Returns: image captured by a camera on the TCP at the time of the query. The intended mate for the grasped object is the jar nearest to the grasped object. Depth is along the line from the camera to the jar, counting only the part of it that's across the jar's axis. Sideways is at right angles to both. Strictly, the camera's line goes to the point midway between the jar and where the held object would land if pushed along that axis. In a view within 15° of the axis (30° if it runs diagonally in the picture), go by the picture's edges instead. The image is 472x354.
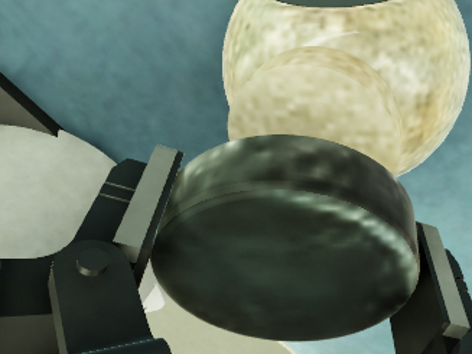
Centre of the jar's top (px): (311, 144)
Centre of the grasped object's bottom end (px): (291, 225)
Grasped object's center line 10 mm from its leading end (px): (288, 257)
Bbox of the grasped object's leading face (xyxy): [166, 134, 414, 292]
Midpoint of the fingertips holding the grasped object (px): (292, 215)
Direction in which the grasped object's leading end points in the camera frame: [0.00, -0.68, 0.73]
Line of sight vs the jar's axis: 38 degrees
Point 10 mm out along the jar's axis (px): (303, 163)
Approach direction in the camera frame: [0.19, -0.56, 0.81]
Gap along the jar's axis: 31.2 mm
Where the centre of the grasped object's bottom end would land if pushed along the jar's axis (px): (320, 157)
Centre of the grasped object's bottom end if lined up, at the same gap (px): (281, 211)
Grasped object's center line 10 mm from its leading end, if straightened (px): (280, 252)
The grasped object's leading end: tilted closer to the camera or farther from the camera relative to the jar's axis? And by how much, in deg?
4 degrees closer
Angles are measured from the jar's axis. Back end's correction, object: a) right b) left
b
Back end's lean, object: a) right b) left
a
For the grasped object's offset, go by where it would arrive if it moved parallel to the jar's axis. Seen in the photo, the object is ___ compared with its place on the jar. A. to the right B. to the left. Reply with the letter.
A
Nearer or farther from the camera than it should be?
farther
